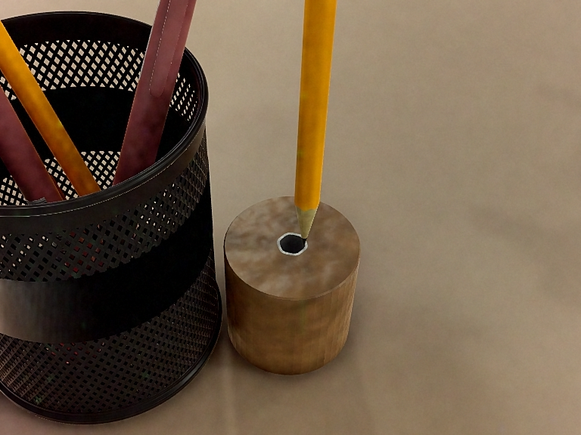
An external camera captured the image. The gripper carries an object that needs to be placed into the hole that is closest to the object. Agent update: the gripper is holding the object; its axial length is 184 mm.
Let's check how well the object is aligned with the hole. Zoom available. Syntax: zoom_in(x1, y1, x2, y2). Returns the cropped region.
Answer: zoom_in(250, 150, 380, 280)
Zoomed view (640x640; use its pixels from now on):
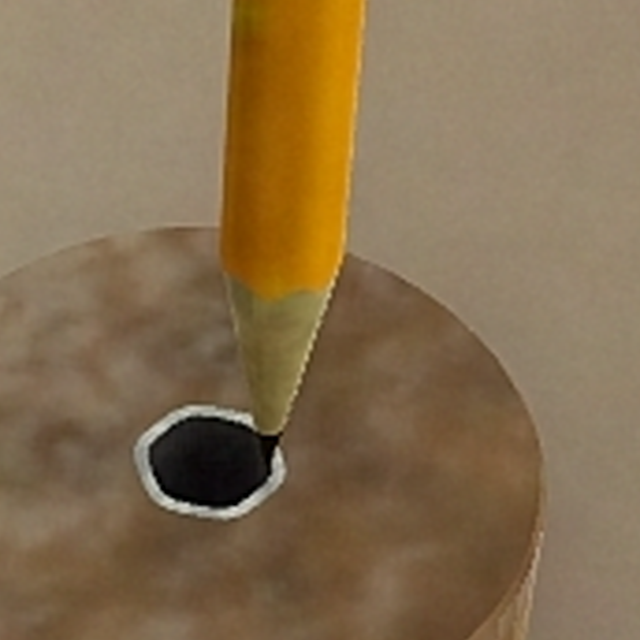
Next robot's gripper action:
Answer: Move the object 3.6 mm to the left and 1.4 mm away from the viewer. Then push it straight in.
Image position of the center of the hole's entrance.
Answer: (209, 461)
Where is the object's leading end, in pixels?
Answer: (266, 460)
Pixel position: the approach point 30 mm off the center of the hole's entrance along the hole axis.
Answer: (227, 120)
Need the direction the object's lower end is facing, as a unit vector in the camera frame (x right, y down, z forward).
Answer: [-0.03, 0.70, 0.71]
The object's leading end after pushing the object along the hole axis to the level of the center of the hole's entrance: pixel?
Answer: (265, 481)
